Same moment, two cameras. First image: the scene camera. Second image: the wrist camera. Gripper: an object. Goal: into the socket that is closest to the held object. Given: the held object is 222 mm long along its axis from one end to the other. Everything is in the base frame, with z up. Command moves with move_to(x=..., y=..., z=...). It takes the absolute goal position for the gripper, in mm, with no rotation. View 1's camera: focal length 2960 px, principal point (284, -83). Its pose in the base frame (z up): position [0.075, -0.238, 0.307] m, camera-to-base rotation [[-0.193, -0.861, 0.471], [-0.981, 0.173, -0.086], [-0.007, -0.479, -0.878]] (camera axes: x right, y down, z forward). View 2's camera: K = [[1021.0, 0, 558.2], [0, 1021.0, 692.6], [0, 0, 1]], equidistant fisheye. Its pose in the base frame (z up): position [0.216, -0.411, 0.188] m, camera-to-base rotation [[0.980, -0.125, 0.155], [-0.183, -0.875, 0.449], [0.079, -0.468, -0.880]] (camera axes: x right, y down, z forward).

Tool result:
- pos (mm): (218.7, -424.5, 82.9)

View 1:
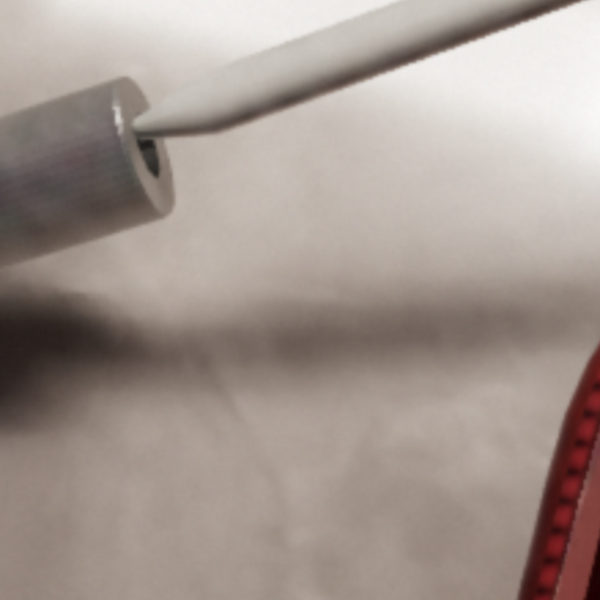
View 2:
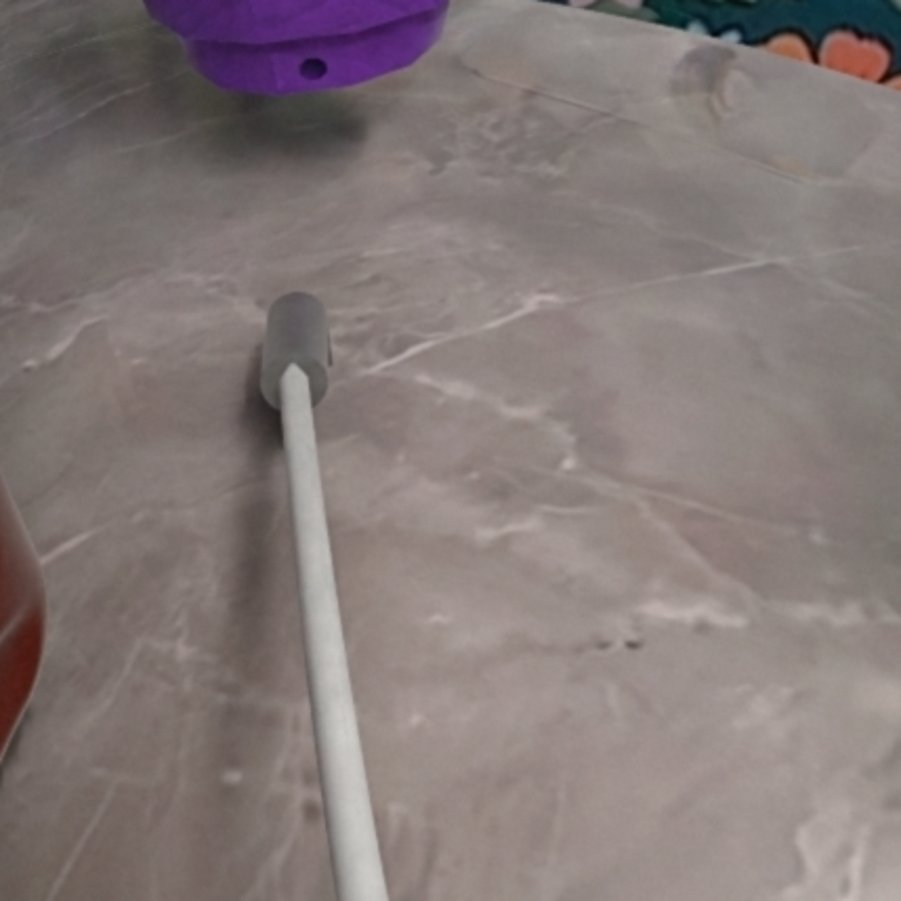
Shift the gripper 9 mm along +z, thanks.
move_to(x=218.7, y=-424.5, z=91.9)

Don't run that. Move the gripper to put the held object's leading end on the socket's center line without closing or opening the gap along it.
move_to(x=218.7, y=-425.8, z=78.9)
